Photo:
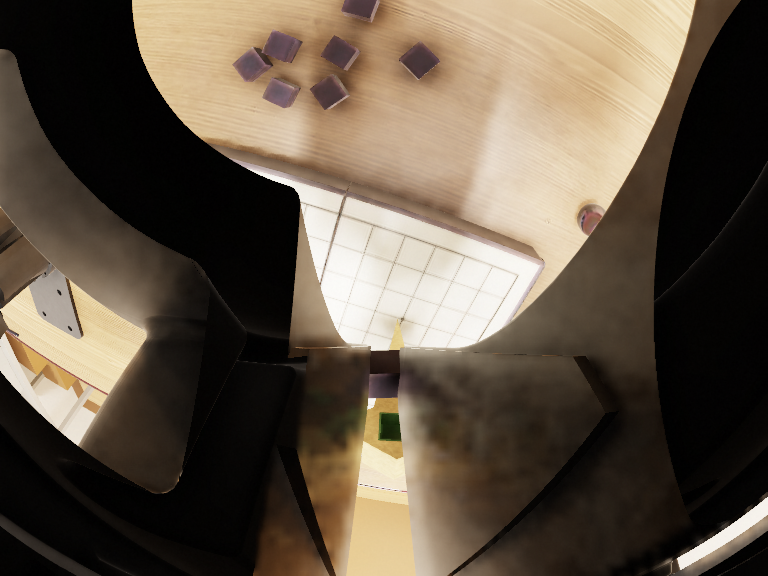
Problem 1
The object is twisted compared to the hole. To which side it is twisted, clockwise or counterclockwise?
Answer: Counterclockwise

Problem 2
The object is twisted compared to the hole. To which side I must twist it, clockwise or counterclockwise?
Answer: Clockwise

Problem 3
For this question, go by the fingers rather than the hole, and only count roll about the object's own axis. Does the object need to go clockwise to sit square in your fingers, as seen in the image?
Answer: Yes

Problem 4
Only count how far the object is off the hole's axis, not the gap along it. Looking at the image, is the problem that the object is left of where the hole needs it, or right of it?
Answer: It's left of it.

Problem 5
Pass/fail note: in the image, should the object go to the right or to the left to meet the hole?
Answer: To the right

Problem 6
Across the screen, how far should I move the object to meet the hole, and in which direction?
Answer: 6.4 mm to the right

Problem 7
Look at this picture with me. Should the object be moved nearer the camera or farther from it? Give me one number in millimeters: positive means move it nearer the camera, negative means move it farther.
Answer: +3.5 mm
